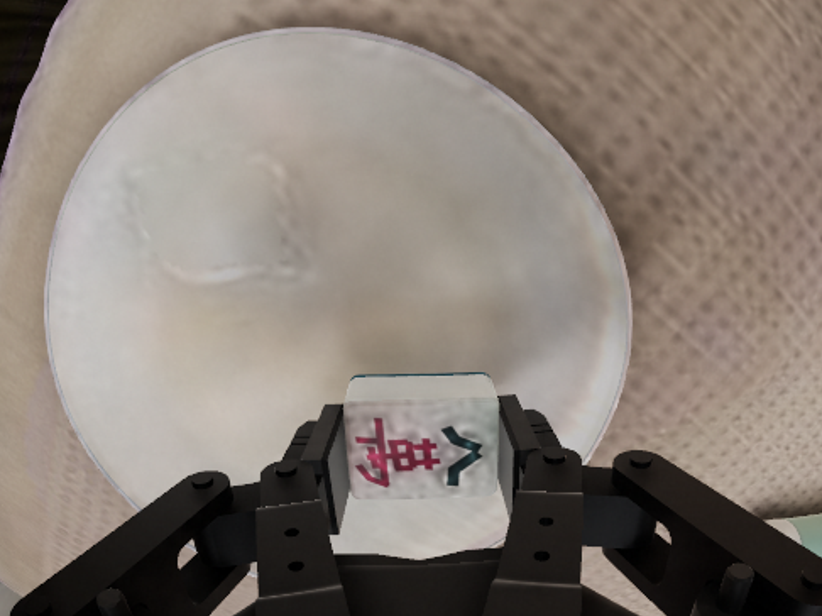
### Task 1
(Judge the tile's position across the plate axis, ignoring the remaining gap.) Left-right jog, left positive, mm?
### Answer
37.9 mm
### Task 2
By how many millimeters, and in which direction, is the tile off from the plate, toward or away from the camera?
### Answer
10.5 mm away from the camera
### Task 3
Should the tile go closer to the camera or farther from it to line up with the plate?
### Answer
Closer
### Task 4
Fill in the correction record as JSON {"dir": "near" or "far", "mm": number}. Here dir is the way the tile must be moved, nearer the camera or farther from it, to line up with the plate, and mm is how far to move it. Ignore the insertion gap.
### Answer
{"dir": "near", "mm": 10.5}
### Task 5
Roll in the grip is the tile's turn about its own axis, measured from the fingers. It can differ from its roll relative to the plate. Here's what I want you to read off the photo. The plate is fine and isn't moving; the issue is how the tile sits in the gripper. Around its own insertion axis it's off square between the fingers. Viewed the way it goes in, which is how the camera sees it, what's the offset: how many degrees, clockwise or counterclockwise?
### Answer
2.2 degrees clockwise
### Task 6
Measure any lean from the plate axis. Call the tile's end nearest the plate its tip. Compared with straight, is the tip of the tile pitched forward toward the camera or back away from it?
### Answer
The tip is pitched back away from the camera.
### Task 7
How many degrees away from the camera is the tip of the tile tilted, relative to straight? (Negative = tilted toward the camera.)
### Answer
7.2°
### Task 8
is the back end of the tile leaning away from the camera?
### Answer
no
